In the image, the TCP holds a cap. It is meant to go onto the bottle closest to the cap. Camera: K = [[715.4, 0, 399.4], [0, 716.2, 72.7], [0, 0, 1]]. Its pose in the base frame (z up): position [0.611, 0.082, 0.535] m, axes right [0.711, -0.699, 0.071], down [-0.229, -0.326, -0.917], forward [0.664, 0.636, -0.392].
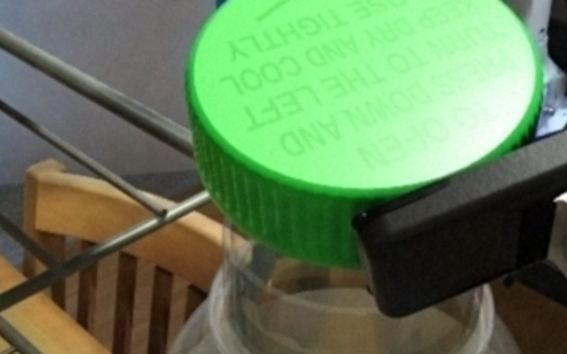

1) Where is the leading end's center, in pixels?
(366, 124)

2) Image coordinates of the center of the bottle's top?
(357, 221)

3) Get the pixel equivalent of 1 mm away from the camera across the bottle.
3.1

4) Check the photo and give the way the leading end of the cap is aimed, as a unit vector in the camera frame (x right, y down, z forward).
[-0.04, 0.73, 0.69]

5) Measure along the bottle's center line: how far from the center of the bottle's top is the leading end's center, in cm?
2.0 cm

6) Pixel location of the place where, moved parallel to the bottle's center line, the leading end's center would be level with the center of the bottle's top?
(360, 220)

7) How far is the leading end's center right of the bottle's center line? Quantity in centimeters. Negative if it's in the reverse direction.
0.0

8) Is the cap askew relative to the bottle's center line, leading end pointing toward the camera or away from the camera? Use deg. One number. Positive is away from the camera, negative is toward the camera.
20

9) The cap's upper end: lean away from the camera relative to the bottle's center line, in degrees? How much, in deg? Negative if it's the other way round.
-20

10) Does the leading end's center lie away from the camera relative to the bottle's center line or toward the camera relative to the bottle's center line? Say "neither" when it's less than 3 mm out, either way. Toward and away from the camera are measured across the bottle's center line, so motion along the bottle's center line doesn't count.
neither

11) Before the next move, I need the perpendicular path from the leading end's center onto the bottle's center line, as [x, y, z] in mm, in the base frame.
[-0.6, 0.1, 0.0]

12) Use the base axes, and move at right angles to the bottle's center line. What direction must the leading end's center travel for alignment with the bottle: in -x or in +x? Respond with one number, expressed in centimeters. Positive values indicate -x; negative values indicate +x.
0.1

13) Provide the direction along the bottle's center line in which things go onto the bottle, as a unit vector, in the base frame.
[0.00, 0.00, -1.00]

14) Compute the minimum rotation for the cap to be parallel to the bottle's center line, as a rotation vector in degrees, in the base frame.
[-13, 15, 0]

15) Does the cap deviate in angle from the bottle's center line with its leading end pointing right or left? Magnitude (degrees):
right, 2 degrees

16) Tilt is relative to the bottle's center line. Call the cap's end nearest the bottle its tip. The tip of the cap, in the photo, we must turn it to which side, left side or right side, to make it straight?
left
